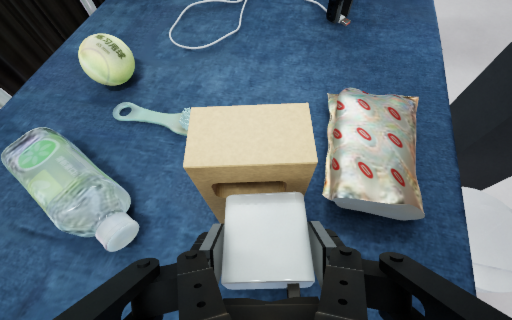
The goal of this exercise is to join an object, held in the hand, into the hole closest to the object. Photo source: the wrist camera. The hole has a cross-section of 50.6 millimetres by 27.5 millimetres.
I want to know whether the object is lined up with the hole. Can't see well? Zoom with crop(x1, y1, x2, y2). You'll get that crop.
crop(180, 140, 360, 320)
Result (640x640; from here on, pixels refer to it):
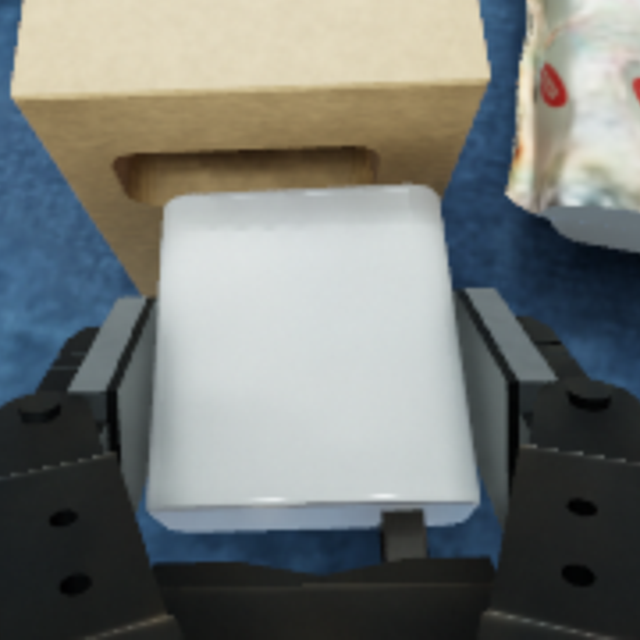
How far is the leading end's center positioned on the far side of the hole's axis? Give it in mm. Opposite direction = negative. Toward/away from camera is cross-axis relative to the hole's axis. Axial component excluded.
-2.0
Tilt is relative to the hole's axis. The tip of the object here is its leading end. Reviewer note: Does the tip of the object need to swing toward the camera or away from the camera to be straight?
The tip needs to swing 6° toward the camera.
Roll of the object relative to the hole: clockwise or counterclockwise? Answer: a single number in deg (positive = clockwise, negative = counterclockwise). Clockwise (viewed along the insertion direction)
-2
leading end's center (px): (301, 218)
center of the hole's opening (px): (247, 177)
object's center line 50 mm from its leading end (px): (313, 513)
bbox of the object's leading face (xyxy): [158, 180, 441, 252]
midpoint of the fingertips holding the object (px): (307, 356)
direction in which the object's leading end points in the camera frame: [-0.02, -0.82, 0.57]
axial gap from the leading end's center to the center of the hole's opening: 9.3 mm
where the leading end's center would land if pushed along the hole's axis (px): (300, 172)
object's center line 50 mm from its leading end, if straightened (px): (313, 516)
